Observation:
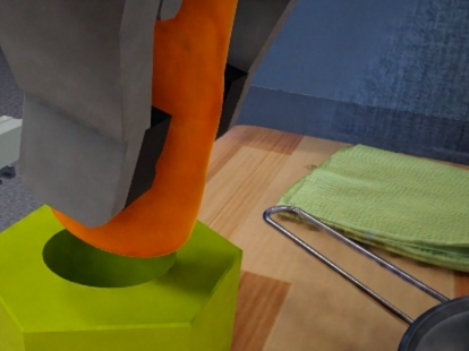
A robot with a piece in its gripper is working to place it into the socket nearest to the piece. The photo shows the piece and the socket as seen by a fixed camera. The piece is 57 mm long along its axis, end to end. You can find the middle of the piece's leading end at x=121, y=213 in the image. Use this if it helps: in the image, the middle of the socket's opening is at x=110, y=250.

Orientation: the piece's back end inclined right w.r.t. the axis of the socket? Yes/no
yes

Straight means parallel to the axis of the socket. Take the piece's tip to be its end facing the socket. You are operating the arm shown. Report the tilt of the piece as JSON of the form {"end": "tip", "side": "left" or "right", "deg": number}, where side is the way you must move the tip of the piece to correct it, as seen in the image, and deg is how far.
{"end": "tip", "side": "right", "deg": 12.8}

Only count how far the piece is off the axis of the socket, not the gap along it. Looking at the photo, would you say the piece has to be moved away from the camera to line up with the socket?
Yes

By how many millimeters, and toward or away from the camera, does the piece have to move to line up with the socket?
7 mm away from the camera.

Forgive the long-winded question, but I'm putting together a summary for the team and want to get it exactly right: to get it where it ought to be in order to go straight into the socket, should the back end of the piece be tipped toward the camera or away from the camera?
Away

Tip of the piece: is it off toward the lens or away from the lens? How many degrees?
Away from the lens, 7.9°

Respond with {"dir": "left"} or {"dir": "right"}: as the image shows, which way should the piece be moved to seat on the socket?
{"dir": "left"}

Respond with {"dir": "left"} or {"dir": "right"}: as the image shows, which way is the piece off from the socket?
{"dir": "right"}

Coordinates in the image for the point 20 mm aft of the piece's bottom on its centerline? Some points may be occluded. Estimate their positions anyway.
x=142, y=132

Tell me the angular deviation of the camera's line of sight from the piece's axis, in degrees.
55.4

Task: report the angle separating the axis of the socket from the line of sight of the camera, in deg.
58.1

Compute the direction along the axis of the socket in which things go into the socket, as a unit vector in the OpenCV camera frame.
[-0.07, 0.83, 0.55]

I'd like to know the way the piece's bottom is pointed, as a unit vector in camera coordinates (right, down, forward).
[-0.30, 0.74, 0.60]

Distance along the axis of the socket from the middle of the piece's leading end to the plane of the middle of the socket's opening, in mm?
14 mm

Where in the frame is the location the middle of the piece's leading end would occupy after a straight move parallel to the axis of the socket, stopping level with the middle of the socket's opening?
x=122, y=266

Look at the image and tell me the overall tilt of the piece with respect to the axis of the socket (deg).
15.0
